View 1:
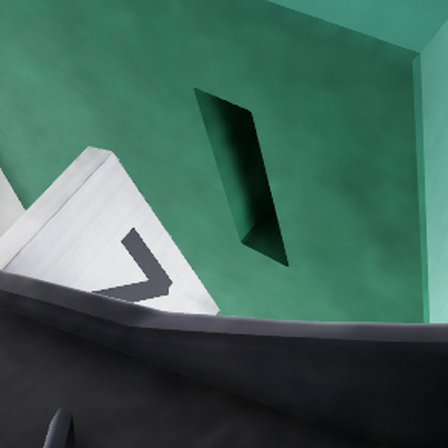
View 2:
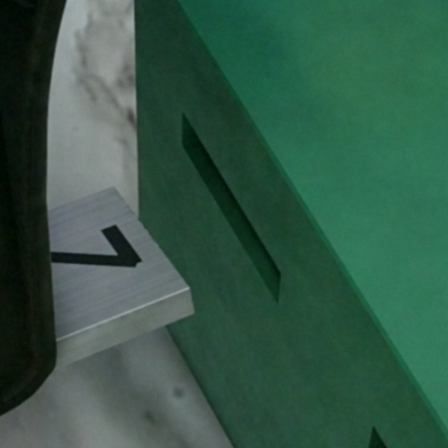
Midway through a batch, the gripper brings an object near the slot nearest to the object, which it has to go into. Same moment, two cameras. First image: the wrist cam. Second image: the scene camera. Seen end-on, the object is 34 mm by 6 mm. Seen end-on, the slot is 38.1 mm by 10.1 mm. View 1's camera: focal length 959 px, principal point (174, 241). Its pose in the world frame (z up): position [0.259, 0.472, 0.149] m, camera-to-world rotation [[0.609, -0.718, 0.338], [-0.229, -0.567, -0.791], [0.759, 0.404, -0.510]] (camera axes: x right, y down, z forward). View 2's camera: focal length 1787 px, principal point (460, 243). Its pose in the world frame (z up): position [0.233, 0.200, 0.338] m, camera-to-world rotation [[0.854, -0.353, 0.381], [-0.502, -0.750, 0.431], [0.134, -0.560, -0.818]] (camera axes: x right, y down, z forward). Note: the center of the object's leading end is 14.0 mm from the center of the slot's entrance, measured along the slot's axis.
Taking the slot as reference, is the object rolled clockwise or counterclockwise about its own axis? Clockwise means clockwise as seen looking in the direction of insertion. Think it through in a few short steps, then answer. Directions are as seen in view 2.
Across its leading end, its midline runs from (150, 234) to (155, 260)
Matched to the slot, that would run from (153, 238) to (153, 257)
So it's rolled about 19° counterclockwise
Answer: Counterclockwise

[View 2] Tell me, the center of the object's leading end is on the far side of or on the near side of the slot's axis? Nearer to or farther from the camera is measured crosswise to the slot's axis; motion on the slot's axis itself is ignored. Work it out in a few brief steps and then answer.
View 2: leading end at (153, 247), slot at (229, 206)
View 1: leading end at (158, 231), slot at (245, 185)
Let g be the gap along the axis, d the offset away from view 2's camera, and s the offset downward in view 2
s ≈ 1.9 mm
In view 2 it looks 14.9 mm out along the axis: 0.96 g + 0.28 d = 14.9
In view 1 it looks -5.5 mm across the axis (right is positive): -1.0 d = -5.5
Solving: g = 13.9 mm, d = 5.5 mm
Answer: Far side

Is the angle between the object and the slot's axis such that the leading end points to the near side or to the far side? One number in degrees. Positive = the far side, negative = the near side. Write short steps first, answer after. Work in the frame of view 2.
Leading end at (153, 247)
10 mm back along its center line: (99, 268)
If it were straight, that would be at (100, 268)
The difference has a component of 0.1 px to the far side
At about 1.18 px/mm, that's 0.1 / 1.18 = 0.1 mm
Its back end leans asin(0.1 / 10) = 1° that way, so its leading end points to the near side
Answer: -1

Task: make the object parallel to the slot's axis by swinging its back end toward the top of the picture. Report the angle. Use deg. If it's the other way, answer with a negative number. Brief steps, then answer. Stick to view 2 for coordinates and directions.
Leading end at (153, 247)
10 mm back along its center line: (99, 268)
If it were straight, that would be at (100, 268)
The difference has a component of 0.1 px toward the top of the picture
At about 5.79 px/mm, that's 0.1 / 5.79 = 0.0 mm
Its back end leans asin(0.0 / 10) = 0° that way
Answer: 0
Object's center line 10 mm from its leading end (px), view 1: (115, 280)
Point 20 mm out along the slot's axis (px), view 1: (164, 282)
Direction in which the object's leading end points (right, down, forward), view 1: [0.62, -0.71, 0.34]
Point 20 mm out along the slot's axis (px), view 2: (123, 247)
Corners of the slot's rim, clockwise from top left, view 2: (182, 110), (281, 273), (278, 305), (181, 145)
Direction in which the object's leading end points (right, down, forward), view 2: [0.86, -0.35, 0.37]
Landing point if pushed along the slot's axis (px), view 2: (225, 219)
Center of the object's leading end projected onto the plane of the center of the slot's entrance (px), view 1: (214, 166)
